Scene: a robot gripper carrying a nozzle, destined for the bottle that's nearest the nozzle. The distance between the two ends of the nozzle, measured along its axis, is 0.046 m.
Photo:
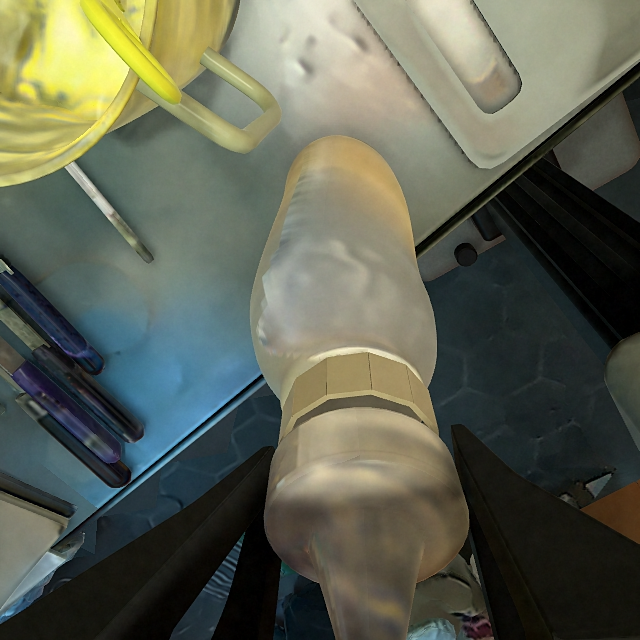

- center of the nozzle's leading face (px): (361, 472)
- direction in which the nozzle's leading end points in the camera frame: [0.08, -0.51, 0.86]
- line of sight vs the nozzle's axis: 48°

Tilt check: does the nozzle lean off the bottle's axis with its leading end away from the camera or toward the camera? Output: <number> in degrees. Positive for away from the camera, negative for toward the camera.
1
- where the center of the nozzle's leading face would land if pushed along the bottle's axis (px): (360, 465)

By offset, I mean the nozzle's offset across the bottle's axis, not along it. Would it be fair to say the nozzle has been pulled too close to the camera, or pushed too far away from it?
pushed

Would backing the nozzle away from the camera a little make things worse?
Yes
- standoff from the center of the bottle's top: 2.4 mm

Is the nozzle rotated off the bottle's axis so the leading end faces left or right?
right

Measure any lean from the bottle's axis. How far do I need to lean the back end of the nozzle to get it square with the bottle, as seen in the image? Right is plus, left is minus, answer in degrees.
3°
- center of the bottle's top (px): (359, 453)
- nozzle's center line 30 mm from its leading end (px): (359, 594)
